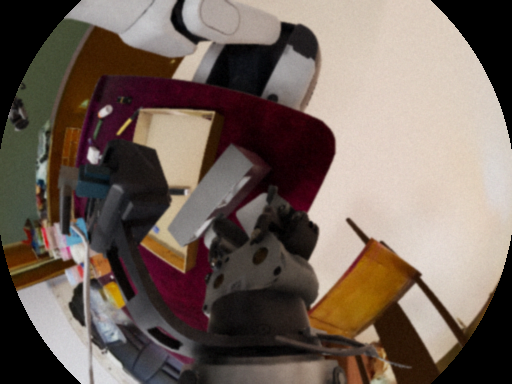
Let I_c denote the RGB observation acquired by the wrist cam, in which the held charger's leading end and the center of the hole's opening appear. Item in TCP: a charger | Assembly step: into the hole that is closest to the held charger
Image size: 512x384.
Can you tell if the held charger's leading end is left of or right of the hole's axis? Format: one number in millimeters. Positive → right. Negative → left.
+6
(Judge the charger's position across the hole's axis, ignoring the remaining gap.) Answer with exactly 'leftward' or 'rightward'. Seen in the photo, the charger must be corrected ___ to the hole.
leftward
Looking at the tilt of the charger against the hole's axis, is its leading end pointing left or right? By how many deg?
10.4 degrees right
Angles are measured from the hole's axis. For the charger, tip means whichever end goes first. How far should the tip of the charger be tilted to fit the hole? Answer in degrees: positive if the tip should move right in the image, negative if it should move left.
-10.4°
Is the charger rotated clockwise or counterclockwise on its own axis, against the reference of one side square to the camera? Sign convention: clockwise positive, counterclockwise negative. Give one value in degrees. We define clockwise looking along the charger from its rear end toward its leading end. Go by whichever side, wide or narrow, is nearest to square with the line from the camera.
-5.1
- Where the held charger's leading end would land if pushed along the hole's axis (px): [236, 188]
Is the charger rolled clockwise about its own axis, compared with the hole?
Yes
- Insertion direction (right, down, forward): [-0.69, -0.71, 0.15]
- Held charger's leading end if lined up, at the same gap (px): [248, 207]
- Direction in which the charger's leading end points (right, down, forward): [-0.53, -0.78, 0.33]
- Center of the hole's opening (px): [233, 192]
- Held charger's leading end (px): [252, 203]
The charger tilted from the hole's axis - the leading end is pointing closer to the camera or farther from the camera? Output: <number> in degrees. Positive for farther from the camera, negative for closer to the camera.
+10.3
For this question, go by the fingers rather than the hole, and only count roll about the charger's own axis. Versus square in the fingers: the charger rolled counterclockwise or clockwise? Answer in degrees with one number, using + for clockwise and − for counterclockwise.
+15.5
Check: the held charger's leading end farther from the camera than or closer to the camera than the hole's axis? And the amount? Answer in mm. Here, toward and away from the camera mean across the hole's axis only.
Unclear from this view: probably between 16 mm closer and 7 mm farther. A closer look or another angle would help.
